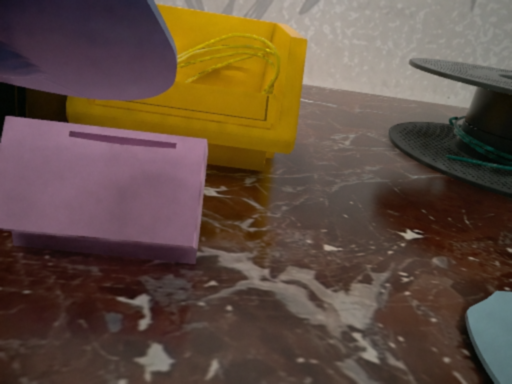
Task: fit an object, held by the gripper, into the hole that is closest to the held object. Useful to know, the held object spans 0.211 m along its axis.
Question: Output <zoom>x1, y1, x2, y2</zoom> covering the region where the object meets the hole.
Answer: <zoom>0, 0, 260, 260</zoom>
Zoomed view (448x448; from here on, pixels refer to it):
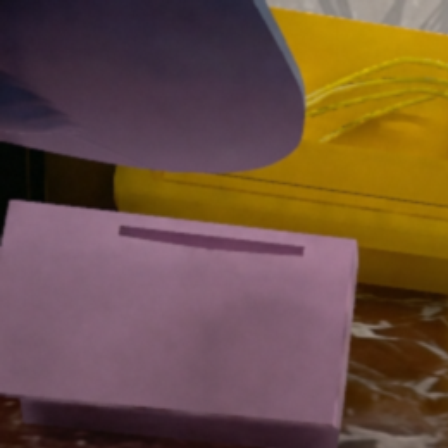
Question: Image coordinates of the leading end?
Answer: (154, 167)
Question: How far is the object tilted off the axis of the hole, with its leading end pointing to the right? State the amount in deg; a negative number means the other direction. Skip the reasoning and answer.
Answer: 2.1
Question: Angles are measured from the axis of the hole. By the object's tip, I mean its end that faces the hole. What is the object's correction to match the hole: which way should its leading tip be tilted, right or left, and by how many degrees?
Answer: Left, 2.1 degrees
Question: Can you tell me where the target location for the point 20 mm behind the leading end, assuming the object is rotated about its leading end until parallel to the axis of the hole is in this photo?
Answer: (107, 110)
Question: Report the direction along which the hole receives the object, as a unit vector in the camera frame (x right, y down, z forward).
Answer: [-0.10, 0.14, 0.99]
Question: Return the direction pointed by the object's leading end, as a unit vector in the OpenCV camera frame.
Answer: [-0.06, -0.07, 1.00]
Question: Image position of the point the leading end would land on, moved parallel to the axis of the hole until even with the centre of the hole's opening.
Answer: (199, 221)
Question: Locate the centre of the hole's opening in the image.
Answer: (212, 242)
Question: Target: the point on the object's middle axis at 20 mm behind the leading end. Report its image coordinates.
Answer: (101, 142)
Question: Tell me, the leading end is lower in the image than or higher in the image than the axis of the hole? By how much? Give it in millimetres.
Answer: higher, 4.3 mm
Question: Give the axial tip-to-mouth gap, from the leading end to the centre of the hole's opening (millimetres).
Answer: 29.8 mm
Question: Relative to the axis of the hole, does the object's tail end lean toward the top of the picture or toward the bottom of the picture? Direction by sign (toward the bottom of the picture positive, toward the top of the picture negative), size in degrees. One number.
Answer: 11.8
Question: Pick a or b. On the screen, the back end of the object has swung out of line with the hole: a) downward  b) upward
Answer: a
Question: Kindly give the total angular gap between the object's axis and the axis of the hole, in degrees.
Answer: 11.9°
